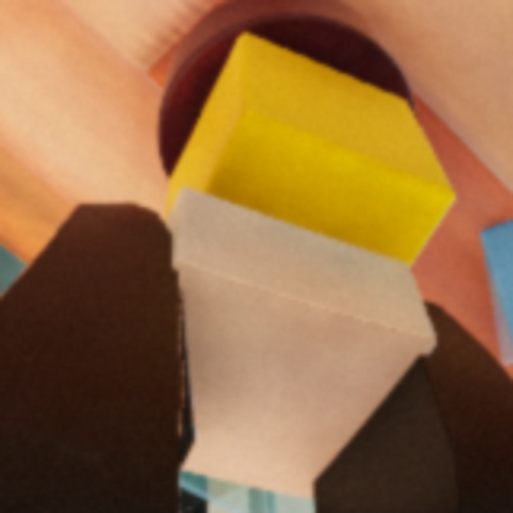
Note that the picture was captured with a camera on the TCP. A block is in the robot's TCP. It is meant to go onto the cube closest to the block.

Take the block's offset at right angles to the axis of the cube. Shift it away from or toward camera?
Toward

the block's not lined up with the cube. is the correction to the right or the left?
to the right

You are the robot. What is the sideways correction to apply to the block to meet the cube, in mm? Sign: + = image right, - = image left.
+7.1 mm

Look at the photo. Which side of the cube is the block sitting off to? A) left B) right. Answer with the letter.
A
